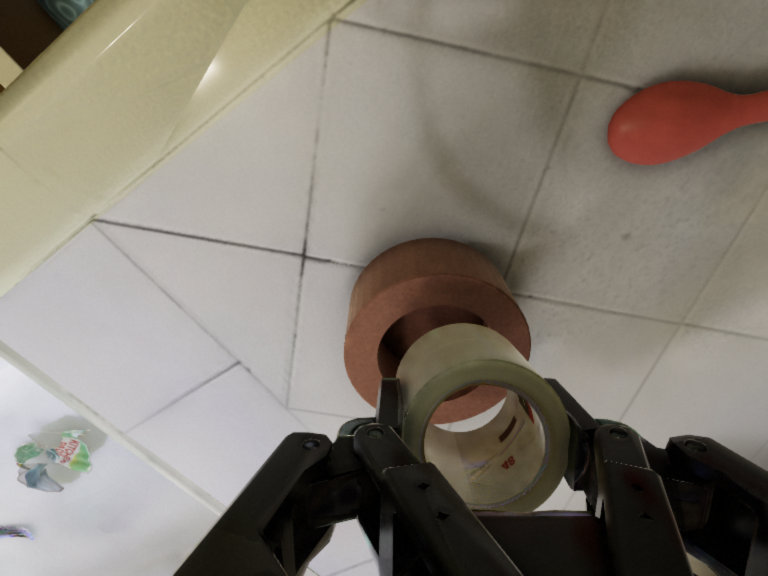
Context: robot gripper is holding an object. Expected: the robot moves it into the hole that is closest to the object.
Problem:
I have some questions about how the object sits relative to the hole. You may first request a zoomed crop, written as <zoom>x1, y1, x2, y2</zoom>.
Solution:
<zoom>280, 160, 640, 520</zoom>
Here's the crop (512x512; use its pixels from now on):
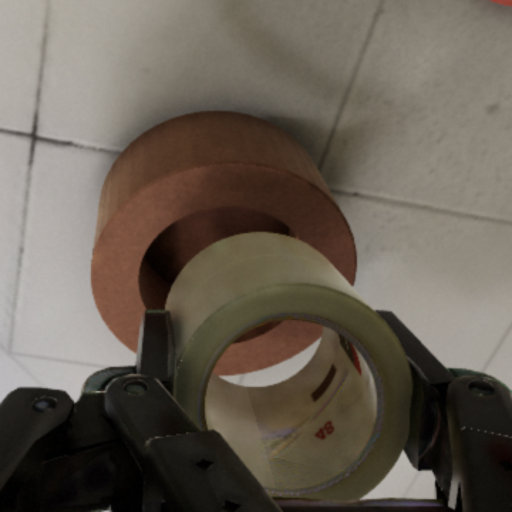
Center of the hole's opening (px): (223, 280)
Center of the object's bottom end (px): (257, 324)
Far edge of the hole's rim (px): (238, 343)
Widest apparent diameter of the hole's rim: 171 px
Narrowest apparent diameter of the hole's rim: 137 px
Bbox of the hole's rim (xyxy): [138, 206, 308, 344]
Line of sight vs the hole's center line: 38°
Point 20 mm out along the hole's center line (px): (231, 320)

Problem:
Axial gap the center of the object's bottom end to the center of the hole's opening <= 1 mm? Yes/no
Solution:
No
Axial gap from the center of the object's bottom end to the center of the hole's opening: 24.2 mm
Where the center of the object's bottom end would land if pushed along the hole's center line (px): (245, 275)

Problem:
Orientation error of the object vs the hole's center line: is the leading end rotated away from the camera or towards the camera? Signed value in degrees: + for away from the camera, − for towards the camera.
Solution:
20

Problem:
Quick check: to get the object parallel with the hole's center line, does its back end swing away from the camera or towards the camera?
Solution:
Away
